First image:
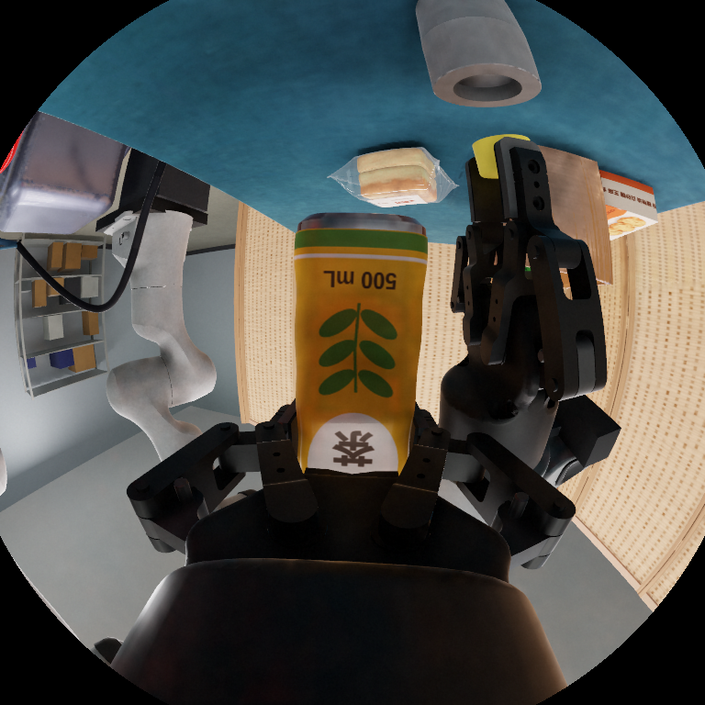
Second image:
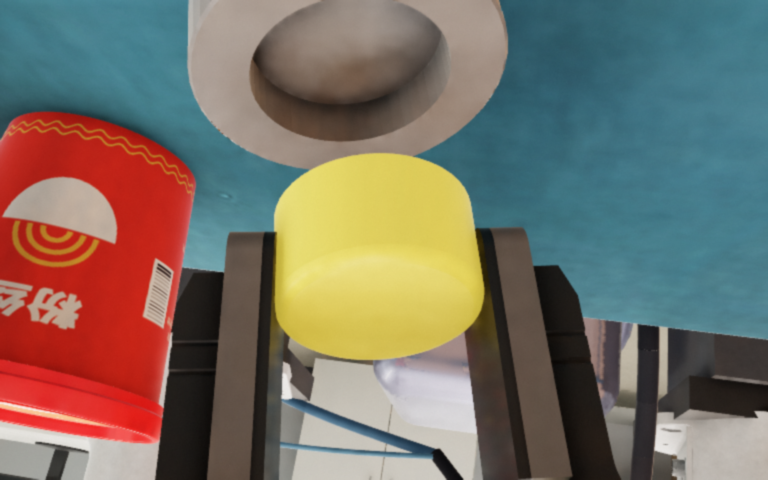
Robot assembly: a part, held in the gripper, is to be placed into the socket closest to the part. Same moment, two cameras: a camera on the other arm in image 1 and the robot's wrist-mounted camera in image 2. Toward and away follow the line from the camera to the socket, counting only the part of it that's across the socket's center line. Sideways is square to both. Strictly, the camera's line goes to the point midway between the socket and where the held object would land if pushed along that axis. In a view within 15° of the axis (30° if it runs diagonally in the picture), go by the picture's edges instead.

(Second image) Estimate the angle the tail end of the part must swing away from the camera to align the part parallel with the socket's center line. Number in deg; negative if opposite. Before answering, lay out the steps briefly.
If it were straight, the part would be seen about 58° from end-on
It's seen about 52° from end-on
Its tail end leans 58 - 52 = 6° closer to the camera, so its leading end points farther from the camera
So: 6
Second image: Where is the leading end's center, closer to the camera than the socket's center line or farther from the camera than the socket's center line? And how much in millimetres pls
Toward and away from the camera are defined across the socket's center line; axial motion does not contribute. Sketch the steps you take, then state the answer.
The second image: leading end at (373, 219), socket at (351, 77)
The first image: leading end at (501, 142), socket at (487, 89)
Let g be the gap along the axis, d the offset away from the second image's camera, and s the offset to the right in the second image
s ≈ 0.3 mm
In the second image it looks 22.2 mm out along the axis: 0.73 g + 0.69 d = 22.2
In the first image it looks 29.3 mm out along the axis: 0.9 g - 0.18 d + 0.39 s = 29.3
Solving: g = 32.1 mm, d = -1.8 mm
So: 1.8 mm closer
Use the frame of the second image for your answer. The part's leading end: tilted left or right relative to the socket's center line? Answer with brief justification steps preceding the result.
Leading end at (373, 219)
10 mm back along its center line: (377, 272)
If it were straight, that would be at (381, 275)
The difference has a component of 3.2 px left
At about 6.65 px/mm, that's 3.2 / 6.65 = 0.5 mm
Its tail end leans asin(0.5 / 10) = 3° that way, so its leading end points right
So: right
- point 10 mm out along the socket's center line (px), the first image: (491, 104)
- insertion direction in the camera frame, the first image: [-0.14, -0.88, -0.45]
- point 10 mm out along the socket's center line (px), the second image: (357, 119)
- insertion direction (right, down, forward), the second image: [-0.13, -0.85, 0.51]
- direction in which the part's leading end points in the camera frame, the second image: [-0.07, -0.81, 0.59]
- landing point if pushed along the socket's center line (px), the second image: (352, 71)
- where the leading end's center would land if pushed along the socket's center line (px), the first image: (490, 89)
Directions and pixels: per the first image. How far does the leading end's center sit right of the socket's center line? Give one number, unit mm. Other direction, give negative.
1.3
